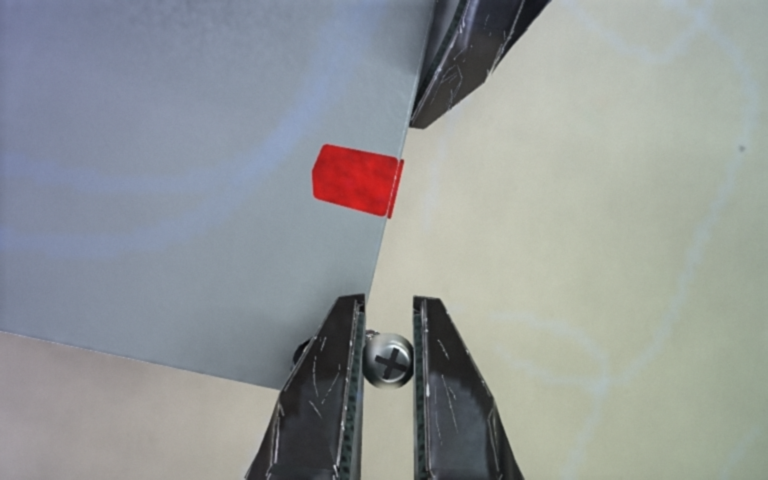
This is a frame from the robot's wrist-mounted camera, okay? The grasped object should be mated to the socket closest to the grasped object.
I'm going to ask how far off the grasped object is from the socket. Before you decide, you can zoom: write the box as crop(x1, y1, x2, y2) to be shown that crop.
crop(240, 250, 470, 480)
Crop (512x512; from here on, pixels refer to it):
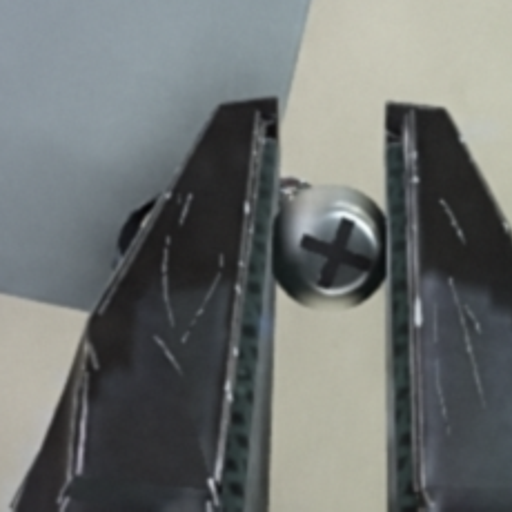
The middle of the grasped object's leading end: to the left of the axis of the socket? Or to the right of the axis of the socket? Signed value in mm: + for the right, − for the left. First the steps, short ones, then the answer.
Leading end at (286, 205), socket at (175, 254)
Gap along the axis ≈ 1.5 mm
Pushed straight in, it lands at (284, 202)
Its miss has a component of 109.2 px to the right
Scale that way ≈ 14.32 px/mm
Offset = 109.2 / 14.32 = 7.6 mm
So: +7.6
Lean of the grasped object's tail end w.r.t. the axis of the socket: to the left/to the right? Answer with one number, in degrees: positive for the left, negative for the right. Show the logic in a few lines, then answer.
Leading end at (286, 205)
20 mm back along its center line: (326, 243)
If it were straight, that would be at (323, 245)
The difference has a component of 2.5 px to the right
At about 16.93 px/mm, that's 2.5 / 16.93 = 0.1 mm
Its tail end leans asin(0.1 / 20) = 0° that way
So: 0
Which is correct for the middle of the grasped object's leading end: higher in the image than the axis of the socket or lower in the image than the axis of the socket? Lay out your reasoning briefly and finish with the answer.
Leading end at (286, 205), socket at (175, 254)
Gap along the axis ≈ 1.5 mm
Pushed straight in, it lands at (284, 202)
Its miss has a component of 50.4 px toward the top of the picture
Scale that way ≈ 14.35 px/mm
Offset = 50.4 / 14.35 = 3.5 mm
So: higher
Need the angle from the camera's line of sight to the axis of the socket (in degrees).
9 deg
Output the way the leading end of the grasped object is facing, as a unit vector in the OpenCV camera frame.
[-0.13, 0.01, 0.99]
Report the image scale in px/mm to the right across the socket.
14.4
